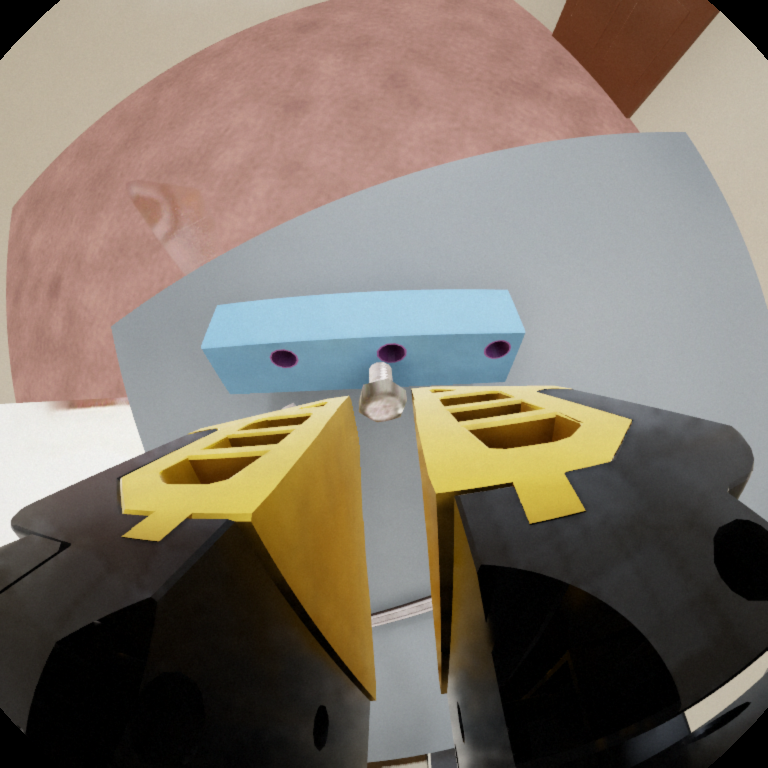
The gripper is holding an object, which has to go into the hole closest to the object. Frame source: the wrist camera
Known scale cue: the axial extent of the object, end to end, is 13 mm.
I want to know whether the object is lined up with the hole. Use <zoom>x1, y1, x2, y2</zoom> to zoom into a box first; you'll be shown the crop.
<zoom>310, 300, 440, 430</zoom>
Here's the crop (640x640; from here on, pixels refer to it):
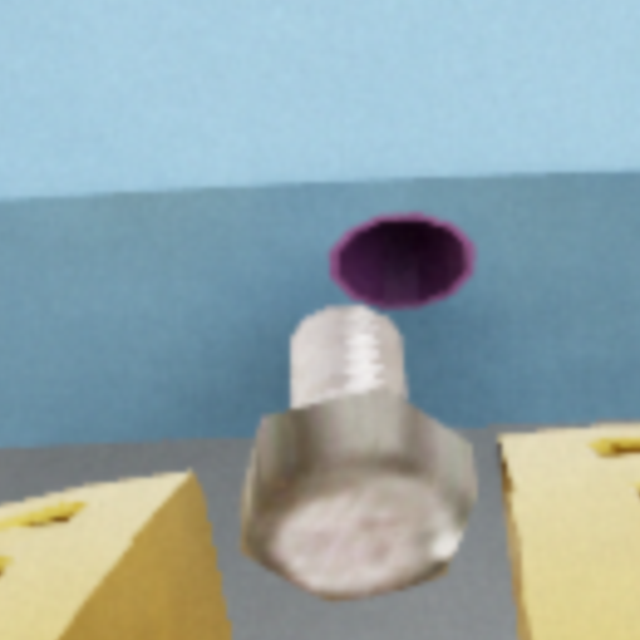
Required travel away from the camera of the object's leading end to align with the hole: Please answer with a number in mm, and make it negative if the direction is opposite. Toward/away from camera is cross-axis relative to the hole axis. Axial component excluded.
-3.6
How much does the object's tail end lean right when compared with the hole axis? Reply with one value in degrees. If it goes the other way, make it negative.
1.1
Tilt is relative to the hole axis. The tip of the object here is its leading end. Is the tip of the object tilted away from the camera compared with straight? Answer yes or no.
yes
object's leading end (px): (346, 349)
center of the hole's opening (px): (402, 262)
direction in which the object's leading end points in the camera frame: [-0.05, -0.69, 0.72]
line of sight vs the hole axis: 49.6°
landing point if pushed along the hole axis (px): (344, 309)
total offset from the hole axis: 4.8 mm
